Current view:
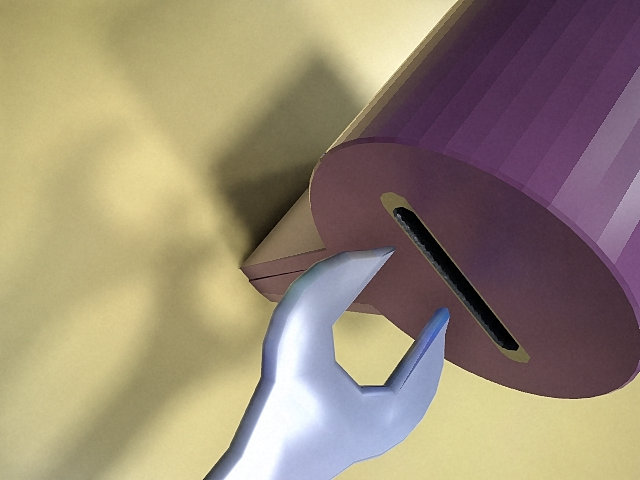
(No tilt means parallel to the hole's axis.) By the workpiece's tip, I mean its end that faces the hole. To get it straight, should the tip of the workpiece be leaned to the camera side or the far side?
Lean it 5° to the far side.
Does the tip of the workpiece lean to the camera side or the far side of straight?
It leans to the camera side, by 5°.
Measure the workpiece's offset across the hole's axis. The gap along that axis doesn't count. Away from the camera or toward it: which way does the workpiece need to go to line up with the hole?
away
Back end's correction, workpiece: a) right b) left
a
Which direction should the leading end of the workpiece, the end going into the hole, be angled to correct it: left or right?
left
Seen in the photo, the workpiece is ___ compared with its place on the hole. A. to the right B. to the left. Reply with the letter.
B
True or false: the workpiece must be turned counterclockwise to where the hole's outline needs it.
True
